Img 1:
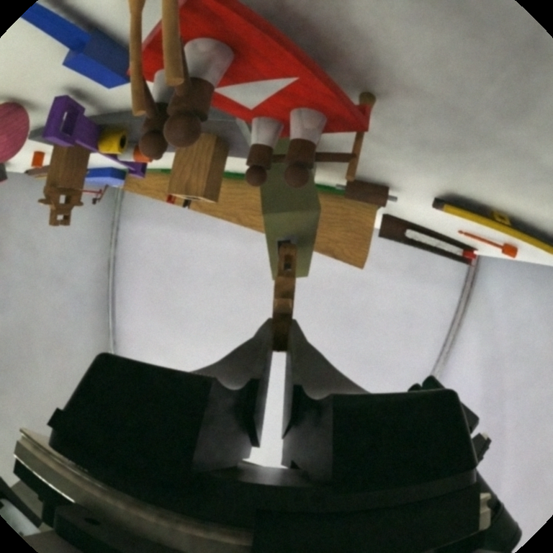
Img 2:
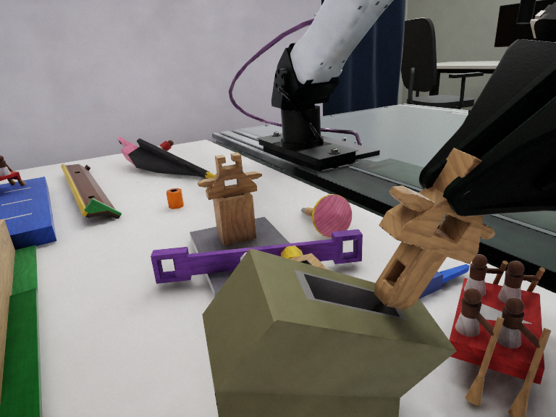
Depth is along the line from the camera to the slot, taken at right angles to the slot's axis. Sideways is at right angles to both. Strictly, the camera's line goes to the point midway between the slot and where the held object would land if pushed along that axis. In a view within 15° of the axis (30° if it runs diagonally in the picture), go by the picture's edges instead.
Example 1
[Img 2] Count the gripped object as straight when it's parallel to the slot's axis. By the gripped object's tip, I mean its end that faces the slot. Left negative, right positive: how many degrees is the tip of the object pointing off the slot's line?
10°
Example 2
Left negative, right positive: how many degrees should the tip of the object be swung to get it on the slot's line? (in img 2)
-10°
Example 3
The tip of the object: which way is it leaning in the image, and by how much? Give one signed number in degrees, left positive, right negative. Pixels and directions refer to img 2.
-10°
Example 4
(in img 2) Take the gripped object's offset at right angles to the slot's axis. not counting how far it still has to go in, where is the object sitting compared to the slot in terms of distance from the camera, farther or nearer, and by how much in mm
farther, 13.5 mm
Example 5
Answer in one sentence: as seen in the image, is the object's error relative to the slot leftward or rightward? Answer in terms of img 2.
Its error is rightward.
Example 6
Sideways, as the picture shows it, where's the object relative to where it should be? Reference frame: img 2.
Too far right
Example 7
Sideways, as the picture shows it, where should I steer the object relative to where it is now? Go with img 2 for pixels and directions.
Further left
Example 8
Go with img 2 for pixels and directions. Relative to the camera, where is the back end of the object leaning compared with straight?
Away from the camera
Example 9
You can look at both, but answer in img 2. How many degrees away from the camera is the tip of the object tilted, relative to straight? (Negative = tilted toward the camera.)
-4°
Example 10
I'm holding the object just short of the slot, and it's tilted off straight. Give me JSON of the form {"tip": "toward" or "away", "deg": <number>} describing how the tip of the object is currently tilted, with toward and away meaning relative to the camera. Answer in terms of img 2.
{"tip": "toward", "deg": 4}
